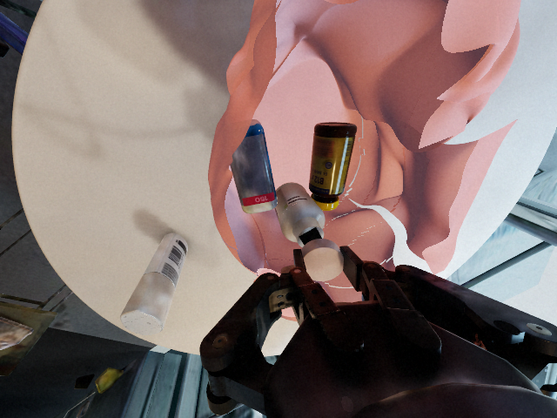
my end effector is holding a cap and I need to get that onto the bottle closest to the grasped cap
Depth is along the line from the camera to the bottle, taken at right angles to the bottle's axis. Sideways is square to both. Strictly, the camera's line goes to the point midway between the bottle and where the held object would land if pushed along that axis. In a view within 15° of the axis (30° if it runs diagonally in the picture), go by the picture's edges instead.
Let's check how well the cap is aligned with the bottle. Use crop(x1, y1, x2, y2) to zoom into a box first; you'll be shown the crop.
crop(270, 200, 370, 300)
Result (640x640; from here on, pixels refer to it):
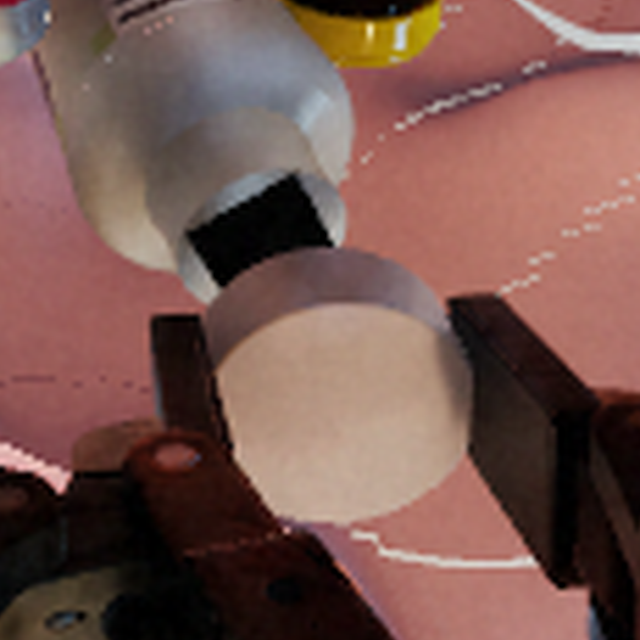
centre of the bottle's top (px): (262, 242)
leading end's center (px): (319, 358)
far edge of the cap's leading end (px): (365, 450)
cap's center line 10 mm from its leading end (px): (333, 403)
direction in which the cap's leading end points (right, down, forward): [0.03, -0.39, 0.92]
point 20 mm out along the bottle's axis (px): (309, 327)
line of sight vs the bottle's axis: 46°
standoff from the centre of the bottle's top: 26.4 mm
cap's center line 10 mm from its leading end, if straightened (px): (348, 410)
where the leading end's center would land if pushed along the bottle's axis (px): (257, 241)
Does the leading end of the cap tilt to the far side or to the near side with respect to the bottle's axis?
far side
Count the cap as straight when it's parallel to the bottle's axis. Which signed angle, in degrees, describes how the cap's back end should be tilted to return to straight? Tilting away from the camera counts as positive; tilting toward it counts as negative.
+13°
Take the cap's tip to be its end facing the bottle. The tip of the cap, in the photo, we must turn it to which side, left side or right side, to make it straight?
left
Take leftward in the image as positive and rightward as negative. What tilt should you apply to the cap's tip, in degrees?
8°
